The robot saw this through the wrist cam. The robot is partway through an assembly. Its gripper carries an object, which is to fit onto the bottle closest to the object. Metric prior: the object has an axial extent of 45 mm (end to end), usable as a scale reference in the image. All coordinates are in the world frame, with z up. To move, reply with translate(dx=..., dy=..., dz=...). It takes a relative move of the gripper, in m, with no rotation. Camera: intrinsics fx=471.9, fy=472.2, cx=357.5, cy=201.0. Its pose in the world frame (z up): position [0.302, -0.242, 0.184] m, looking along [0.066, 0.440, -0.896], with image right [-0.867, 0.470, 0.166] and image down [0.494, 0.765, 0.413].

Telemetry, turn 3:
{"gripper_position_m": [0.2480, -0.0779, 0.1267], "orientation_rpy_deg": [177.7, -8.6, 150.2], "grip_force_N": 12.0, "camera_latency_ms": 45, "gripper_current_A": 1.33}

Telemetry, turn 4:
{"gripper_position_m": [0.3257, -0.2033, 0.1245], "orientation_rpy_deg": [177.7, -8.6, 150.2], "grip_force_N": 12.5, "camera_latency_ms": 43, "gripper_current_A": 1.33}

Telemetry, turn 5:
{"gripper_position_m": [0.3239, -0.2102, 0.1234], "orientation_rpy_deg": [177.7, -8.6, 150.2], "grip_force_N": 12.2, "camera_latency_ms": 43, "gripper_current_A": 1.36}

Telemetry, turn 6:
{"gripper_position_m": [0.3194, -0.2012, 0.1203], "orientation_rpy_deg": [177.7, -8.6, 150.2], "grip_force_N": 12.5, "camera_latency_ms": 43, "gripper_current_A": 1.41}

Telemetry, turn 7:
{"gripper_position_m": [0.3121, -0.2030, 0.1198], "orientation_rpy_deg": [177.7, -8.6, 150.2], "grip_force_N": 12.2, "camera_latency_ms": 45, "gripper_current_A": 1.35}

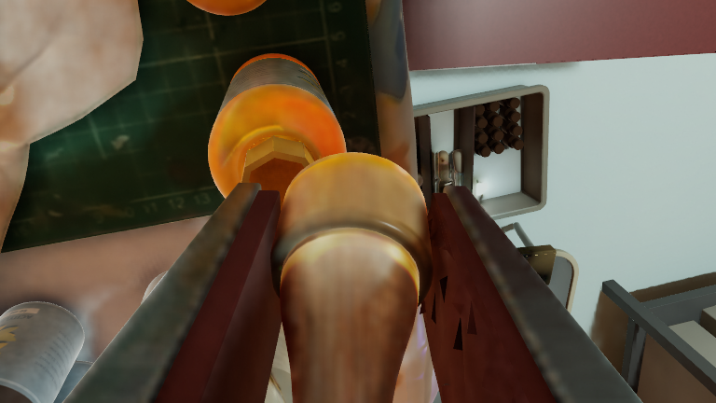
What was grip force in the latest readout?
12.2 N
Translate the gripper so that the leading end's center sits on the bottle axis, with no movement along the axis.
translate(dx=0.0134, dy=0.0005, dz=0.0000)
